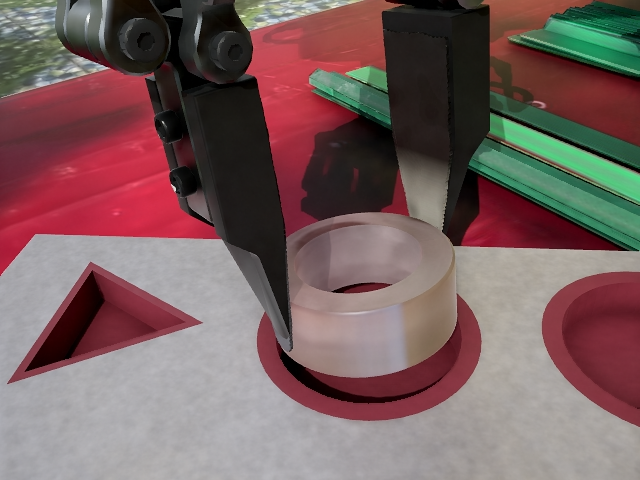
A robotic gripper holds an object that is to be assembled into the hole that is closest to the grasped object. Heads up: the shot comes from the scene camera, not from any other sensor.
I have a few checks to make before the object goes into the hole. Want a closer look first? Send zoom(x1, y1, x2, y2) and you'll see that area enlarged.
zoom(180, 100, 560, 480)
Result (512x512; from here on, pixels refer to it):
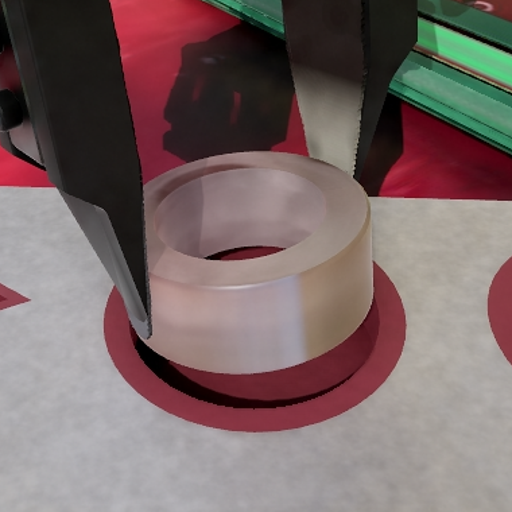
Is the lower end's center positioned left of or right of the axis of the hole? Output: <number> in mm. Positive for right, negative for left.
-0.5
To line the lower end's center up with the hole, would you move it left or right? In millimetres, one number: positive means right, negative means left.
0.5
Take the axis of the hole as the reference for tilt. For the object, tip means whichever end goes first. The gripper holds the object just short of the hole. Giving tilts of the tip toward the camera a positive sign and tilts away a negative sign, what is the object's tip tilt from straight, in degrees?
+5°
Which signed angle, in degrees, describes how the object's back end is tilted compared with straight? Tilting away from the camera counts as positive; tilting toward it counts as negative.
+5°
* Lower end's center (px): (249, 292)
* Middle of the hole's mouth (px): (252, 310)
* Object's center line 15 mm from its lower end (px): (240, 218)
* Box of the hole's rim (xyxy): [129, 233, 378, 408]
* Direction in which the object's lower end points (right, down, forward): [0.13, 0.86, 0.49]
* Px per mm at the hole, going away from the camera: 4.0
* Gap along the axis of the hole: 4.3 mm
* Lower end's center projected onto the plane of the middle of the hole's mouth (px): (249, 310)
